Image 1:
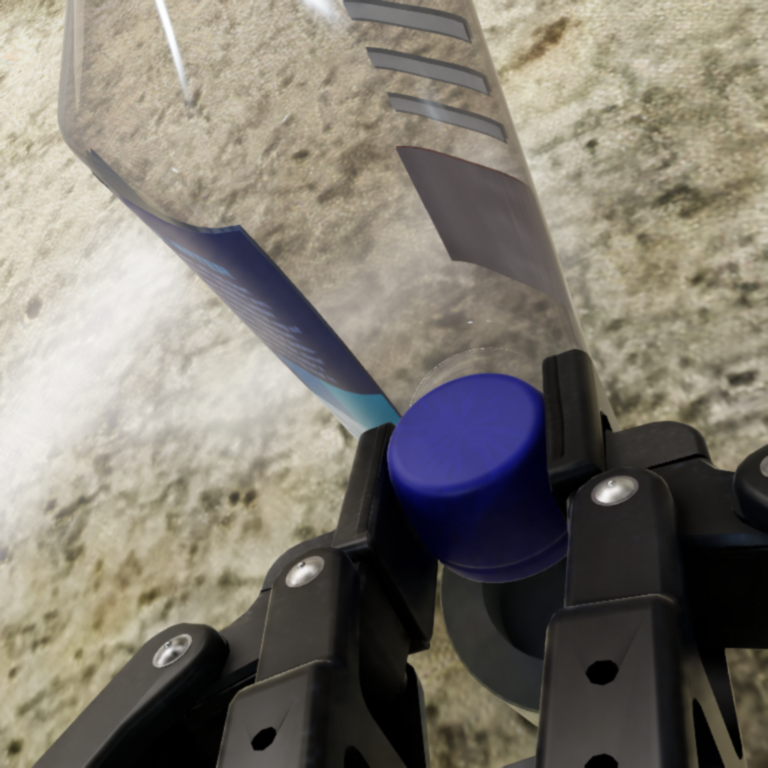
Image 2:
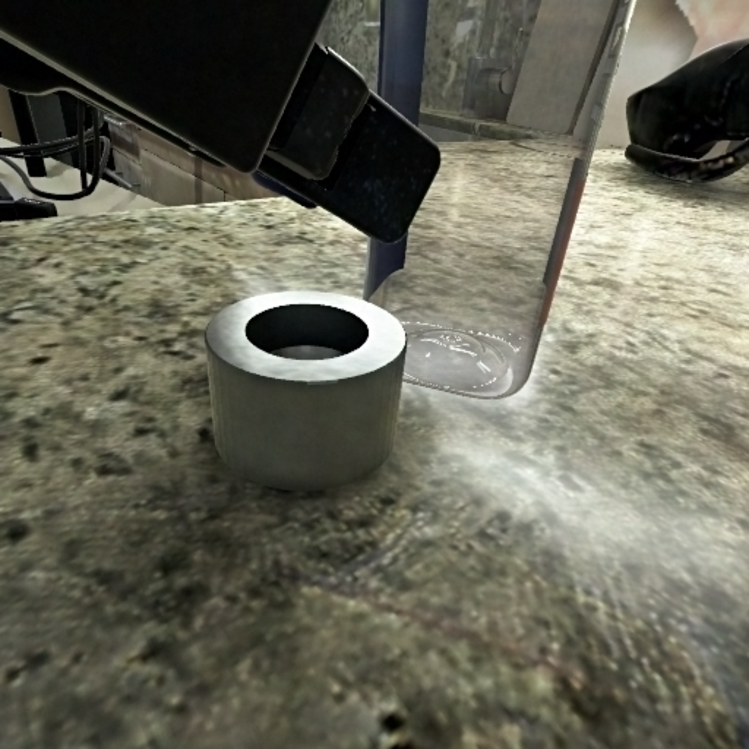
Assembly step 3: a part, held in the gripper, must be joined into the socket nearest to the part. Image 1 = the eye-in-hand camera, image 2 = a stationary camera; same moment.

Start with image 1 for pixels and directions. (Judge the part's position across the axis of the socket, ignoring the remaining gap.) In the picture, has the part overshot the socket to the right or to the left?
It has overshot to the left.
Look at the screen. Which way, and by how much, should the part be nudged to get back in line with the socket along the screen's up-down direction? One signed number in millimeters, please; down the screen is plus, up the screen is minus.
+1.5 mm
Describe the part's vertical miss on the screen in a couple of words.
Too far up
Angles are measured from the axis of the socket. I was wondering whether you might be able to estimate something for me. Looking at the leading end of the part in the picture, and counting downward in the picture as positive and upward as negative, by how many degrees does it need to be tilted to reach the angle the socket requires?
-15.6°
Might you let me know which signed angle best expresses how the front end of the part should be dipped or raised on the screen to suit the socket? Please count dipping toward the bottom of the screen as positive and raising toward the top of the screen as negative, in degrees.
-15.6°
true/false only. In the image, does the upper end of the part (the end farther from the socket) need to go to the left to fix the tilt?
false
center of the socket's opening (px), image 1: (558,580)
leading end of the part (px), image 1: (511,512)
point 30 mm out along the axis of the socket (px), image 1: (521,525)
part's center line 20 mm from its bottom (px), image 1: (472,435)
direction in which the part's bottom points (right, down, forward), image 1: [0.41, 0.71, 0.58]
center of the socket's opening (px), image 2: (308,329)
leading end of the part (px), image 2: (314,200)
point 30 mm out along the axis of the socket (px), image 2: (310,212)
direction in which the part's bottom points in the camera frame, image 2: [-0.30, 0.88, 0.36]
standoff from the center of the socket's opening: 32.5 mm
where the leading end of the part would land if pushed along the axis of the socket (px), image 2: (312,326)
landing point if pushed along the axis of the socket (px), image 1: (553,574)
